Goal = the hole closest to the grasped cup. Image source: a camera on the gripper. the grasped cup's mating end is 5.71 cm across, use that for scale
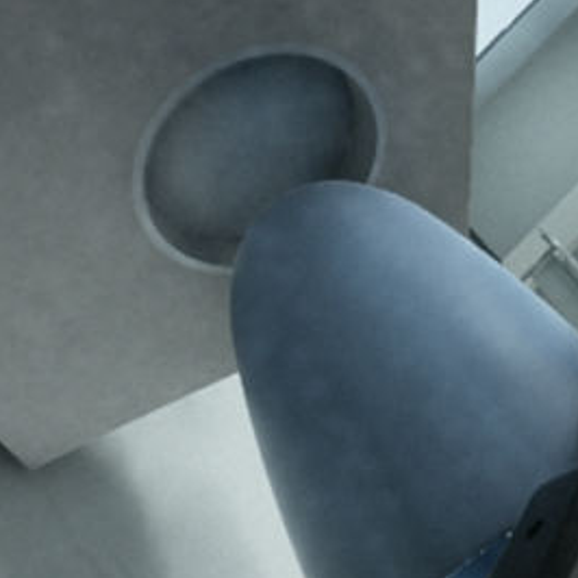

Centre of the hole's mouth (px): [265, 168]
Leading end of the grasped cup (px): [315, 253]
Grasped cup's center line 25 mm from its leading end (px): [350, 307]
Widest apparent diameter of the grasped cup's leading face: 170 px
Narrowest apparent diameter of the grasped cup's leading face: 128 px
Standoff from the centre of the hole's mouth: 3.2 mm
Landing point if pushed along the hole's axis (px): [310, 246]
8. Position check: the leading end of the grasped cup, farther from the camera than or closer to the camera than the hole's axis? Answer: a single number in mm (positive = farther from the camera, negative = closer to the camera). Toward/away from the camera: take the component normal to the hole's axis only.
+32.1
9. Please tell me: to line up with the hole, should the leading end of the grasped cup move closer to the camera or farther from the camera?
Closer
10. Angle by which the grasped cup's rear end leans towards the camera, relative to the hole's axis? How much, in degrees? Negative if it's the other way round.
+5
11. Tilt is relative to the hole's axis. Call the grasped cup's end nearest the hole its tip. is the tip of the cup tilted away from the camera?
yes
